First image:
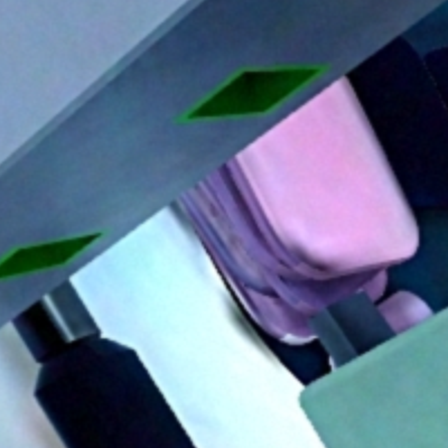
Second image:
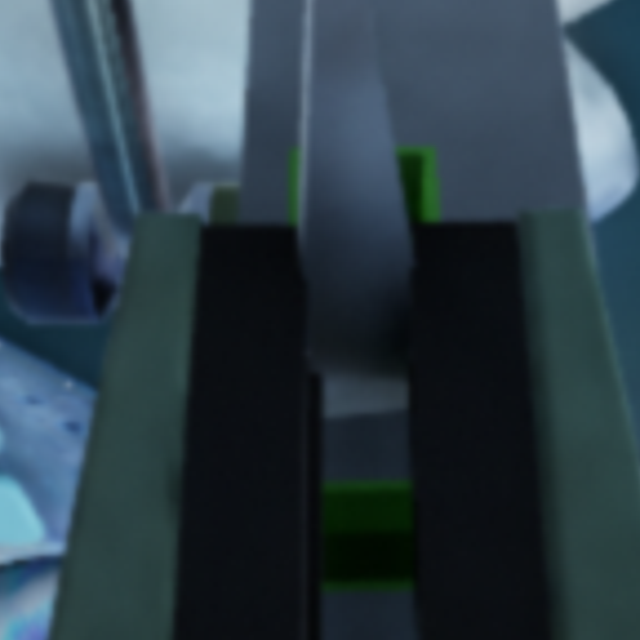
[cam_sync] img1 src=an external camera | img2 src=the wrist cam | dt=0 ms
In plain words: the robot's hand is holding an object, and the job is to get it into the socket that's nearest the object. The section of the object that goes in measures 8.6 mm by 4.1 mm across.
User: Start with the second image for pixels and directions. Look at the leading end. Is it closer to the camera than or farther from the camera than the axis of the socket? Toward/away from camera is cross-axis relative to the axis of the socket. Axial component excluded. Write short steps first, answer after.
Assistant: The second image: leading end at (367, 393), socket at (372, 535)
The first image: leading end at (336, 305), socket at (255, 93)
Let g be the gap along the axis, d the offset away from the second image's camera, and s the offset to the right in the second image
s ≈ -0.2 mm
In the second image it looks 12.6 mm out along the axis: 0.33 g + 0.94 d = 12.6
In the first image it looks 24.4 mm out along the axis: 0.97 g + 0.14 d - 0.21 s = 24.4
Solving: g = 24.4 mm, d = 4.8 mm
Answer: farther
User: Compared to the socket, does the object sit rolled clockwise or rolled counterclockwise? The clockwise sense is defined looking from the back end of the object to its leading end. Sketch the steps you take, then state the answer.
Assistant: Across its leading end, its midline runs from (320, 397) to (413, 387)
Matched to the socket, that would run from (320, 394) to (414, 391)
So it's rolled about 5° counterclockwise
Answer: counterclockwise
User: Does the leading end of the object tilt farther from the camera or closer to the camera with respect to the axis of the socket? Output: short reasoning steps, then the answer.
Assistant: If it were straight, the object would be seen about 25° from end-on
It's seen about 20° from end-on
Its back end leans 25 - 20 = 5° closer to the camera, so its leading end points farther from the camera
Answer: farther
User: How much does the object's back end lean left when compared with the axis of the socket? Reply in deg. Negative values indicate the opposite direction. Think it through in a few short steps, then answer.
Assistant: Leading end at (367, 393)
50 mm back along its center line: (344, 81)
If it were straight, that would be at (360, 13)
The difference has a component of 16.9 px left
At about 17.86 px/mm, that's 16.9 / 17.86 = 0.9 mm
Its back end leans asin(0.9 / 50) = 1° that way, so its leading end points right
Answer: 1
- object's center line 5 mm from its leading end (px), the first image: (359, 340)
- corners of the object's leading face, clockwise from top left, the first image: (306, 322), (325, 307), (364, 289), (346, 304)
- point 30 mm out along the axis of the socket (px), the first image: (386, 330)
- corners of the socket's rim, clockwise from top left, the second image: (300, 491), (442, 488), (447, 579), (300, 582)
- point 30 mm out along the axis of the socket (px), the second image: (369, 417)
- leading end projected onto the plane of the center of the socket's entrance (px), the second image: (369, 492)
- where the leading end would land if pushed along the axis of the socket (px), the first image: (228, 114)
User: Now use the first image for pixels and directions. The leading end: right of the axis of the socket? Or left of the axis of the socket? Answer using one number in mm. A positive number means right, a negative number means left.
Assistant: -3.9
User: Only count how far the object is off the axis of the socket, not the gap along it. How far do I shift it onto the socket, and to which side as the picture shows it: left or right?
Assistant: 3.9 mm to the right
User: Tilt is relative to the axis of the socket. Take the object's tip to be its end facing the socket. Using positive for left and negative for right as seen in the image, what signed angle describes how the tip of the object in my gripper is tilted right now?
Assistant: 5°
